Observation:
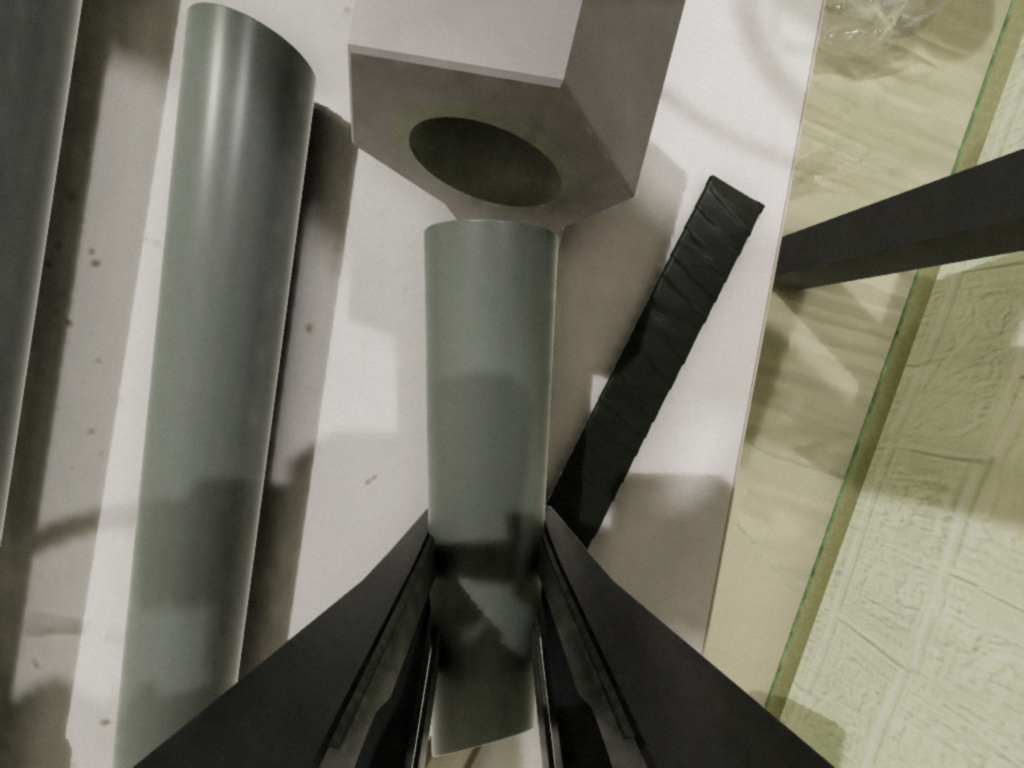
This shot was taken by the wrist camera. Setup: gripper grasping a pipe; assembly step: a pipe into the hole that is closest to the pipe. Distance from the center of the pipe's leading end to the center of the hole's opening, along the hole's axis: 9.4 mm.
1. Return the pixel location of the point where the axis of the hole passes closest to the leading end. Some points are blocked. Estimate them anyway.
(475, 222)
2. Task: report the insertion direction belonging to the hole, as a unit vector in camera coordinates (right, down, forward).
[0.24, -0.97, -0.09]
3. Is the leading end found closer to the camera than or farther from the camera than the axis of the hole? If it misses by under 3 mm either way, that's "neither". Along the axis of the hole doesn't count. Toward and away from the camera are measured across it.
Farther
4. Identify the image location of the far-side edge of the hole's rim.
(482, 199)
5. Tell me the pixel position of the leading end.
(491, 236)
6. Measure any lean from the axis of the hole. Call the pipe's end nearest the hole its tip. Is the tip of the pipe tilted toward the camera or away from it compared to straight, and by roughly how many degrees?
Toward the camera, 4°
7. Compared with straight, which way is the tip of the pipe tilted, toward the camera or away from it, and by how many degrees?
Toward the camera, 4°
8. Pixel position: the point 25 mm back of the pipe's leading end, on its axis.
(489, 361)
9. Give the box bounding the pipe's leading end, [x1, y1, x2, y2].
[423, 218, 558, 248]
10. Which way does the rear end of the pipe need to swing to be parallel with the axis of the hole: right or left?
Left
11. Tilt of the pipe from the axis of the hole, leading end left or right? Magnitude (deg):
13° left
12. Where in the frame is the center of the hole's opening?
(486, 170)
